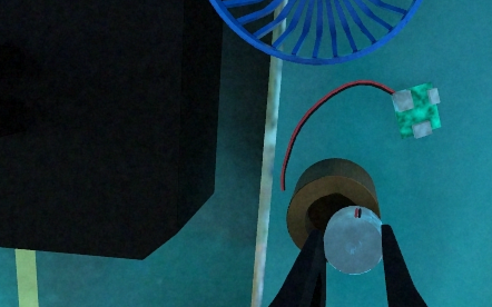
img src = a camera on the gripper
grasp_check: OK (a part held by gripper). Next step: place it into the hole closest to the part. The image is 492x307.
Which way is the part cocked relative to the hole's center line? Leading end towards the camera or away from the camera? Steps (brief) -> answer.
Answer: Leading end at (355, 233)
20 mm back along its center line: (352, 255)
If it were straight, that would be at (356, 260)
The difference has a component of 4.8 px towards the camera
At about 2.51 px/mm, that's 4.8 / 2.51 = 1.9 mm
Its rear end leans asin(1.9 / 20) = 5° that way, so its leading end points away from the camera
So: Away
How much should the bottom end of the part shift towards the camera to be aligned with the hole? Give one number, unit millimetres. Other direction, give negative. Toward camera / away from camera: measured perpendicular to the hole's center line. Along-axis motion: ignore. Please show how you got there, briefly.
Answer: Leading end at (355, 233), hole at (333, 220)
Gap along the axis ≈ 6.2 mm
Pushed straight in, it lands at (354, 226)
Its miss has a component of 6.1 px away from the camera
Scale that way ≈ 2.16 px/mm
Offset = 6.1 / 2.16 = 2.8 mm
So: 2.8
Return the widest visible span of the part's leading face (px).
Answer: 58
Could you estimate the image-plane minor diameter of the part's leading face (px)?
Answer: 55
